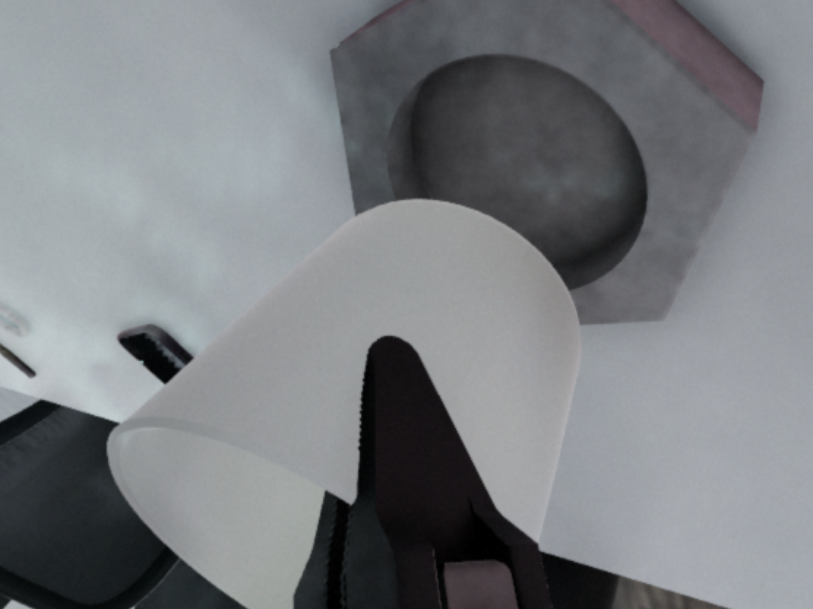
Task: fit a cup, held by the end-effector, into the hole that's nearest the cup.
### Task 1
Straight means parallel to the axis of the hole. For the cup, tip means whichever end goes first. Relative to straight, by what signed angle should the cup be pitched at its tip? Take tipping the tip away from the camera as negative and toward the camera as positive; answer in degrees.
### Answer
+9°

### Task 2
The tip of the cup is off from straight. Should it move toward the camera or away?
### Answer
toward

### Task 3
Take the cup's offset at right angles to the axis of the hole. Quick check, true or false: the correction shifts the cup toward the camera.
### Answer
True

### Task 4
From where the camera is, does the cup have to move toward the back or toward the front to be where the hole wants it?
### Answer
front
